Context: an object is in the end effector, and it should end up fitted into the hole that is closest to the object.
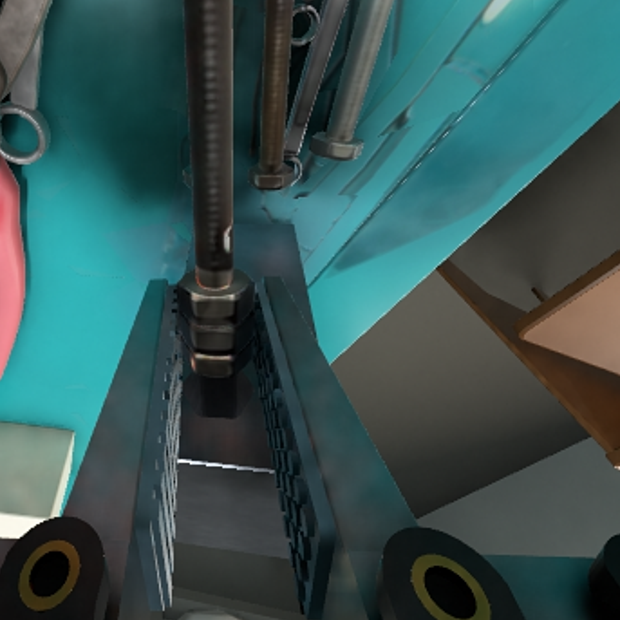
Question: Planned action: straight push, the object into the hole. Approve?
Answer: No. Tilt the object's back end 11 degrees nearer to the camera, pivoting on its leading end. Then push it straight in.
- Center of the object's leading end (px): (217, 356)
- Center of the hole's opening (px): (217, 387)
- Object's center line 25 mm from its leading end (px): (214, 272)
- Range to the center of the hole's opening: 11.9 cm
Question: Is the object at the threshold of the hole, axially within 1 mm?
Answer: No
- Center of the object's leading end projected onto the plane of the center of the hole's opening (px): (217, 387)
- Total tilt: 11 degrees
